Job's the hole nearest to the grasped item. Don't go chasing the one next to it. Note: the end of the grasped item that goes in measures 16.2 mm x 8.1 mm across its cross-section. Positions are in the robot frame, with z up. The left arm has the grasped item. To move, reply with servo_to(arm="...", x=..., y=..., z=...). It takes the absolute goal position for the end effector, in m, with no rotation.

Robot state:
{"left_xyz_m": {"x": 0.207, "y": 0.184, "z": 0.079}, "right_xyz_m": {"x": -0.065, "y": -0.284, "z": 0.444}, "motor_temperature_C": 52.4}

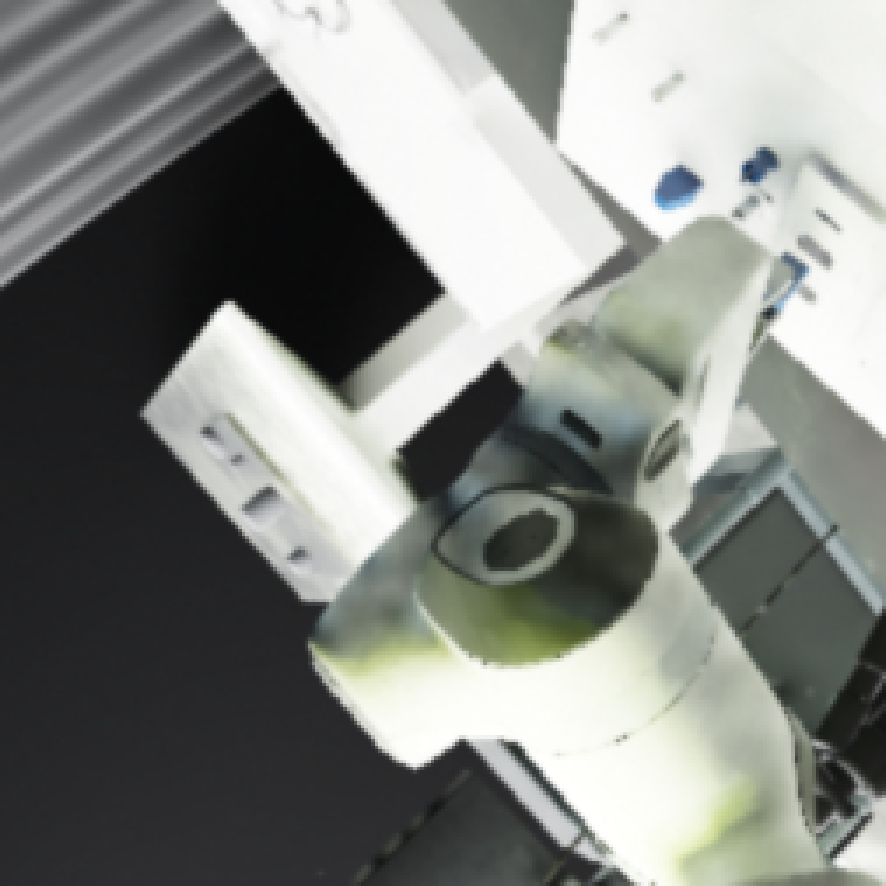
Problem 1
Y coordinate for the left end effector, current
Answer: 0.184

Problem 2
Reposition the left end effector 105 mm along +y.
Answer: servo_to(arm="left", x=0.207, y=0.289, z=0.079)
